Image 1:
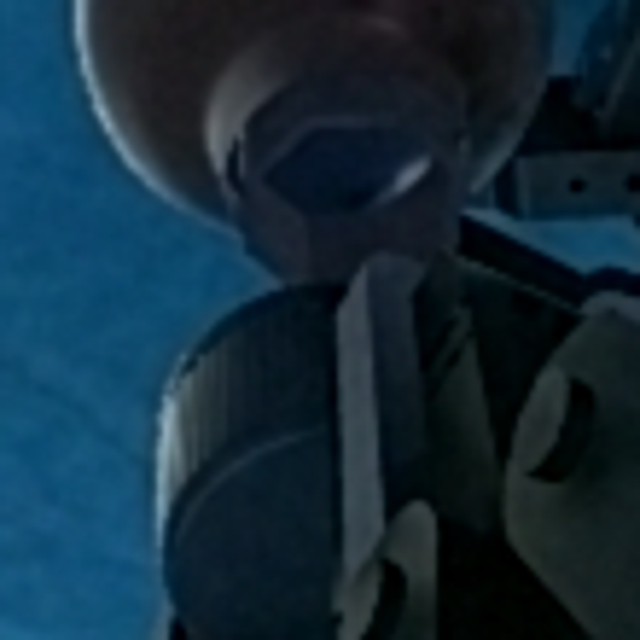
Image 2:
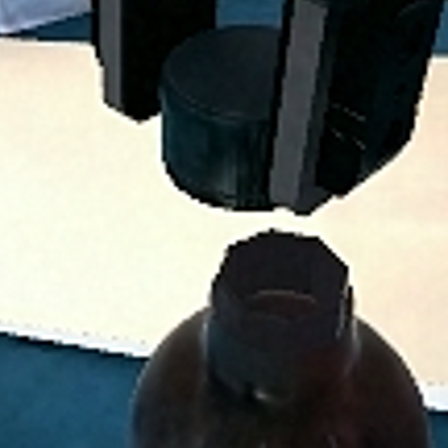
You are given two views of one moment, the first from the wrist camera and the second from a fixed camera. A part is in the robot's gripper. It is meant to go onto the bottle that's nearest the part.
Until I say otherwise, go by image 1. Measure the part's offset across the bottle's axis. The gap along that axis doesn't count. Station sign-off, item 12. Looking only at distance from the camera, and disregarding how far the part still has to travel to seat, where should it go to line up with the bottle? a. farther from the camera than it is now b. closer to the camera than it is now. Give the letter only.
b
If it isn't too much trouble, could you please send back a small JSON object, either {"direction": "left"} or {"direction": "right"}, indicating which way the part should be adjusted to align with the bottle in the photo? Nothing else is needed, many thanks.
{"direction": "right"}
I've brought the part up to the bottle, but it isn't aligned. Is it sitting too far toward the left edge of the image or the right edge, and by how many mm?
The left edge, 6 mm
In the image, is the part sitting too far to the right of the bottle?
No
